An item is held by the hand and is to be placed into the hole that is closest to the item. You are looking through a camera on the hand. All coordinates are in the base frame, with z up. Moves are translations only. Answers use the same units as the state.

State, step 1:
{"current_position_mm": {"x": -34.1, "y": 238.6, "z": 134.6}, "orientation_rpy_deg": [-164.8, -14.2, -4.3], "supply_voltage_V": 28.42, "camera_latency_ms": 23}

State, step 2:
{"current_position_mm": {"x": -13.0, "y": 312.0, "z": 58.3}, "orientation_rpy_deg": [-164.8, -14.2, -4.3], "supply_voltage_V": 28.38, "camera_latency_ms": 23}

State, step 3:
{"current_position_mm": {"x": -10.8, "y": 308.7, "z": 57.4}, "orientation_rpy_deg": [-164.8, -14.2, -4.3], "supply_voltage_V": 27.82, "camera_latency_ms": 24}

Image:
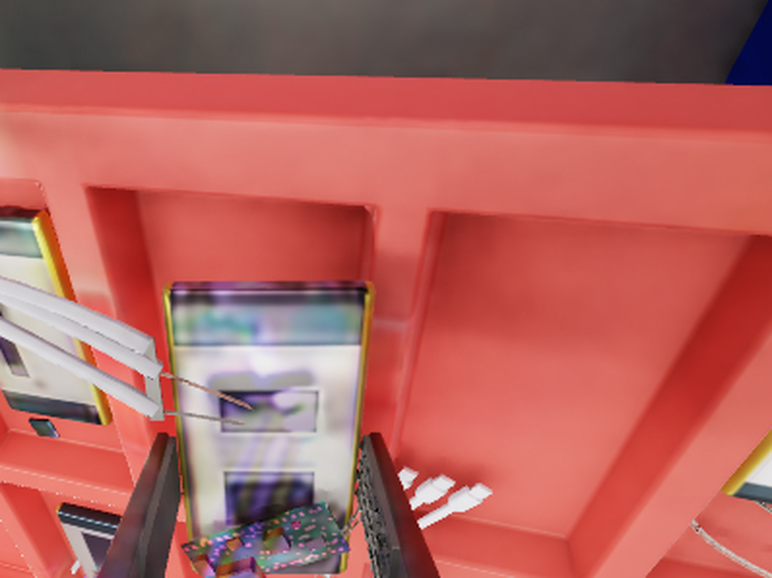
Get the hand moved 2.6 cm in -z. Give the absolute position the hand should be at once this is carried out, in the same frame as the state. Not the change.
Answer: {"x": -10.8, "y": 308.7, "z": 31.4}
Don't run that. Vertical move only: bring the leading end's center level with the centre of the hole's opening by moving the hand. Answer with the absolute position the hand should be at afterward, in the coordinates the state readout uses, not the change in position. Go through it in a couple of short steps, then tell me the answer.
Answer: Now at {"x": -10.8, "y": 308.7, "z": 57.4}
Move by {"x": 0.0, "y": 0.0, "z": -26.8}
x: -10.8 + 0.0 = -10.8
y: 308.7 + 0.0 = 308.7
z: 57.4 - 26.8 = 30.6
Answer: {"x": -10.8, "y": 308.7, "z": 30.6}
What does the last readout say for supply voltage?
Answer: 27.82 V
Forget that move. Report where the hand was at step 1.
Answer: {"x": -34.1, "y": 238.6, "z": 134.6}
